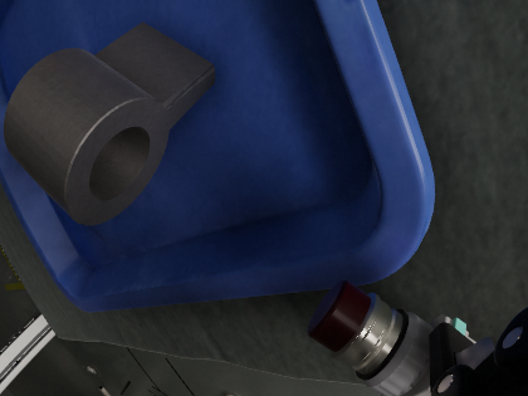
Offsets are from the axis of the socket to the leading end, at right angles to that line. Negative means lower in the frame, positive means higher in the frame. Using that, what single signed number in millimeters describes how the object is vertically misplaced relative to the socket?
+2.5 mm

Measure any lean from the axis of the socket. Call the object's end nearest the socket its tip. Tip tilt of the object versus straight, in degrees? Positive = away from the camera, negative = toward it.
-11°

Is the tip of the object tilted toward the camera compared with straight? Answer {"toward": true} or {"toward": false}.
{"toward": true}

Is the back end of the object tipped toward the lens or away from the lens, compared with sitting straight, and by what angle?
Away from the lens, 11°
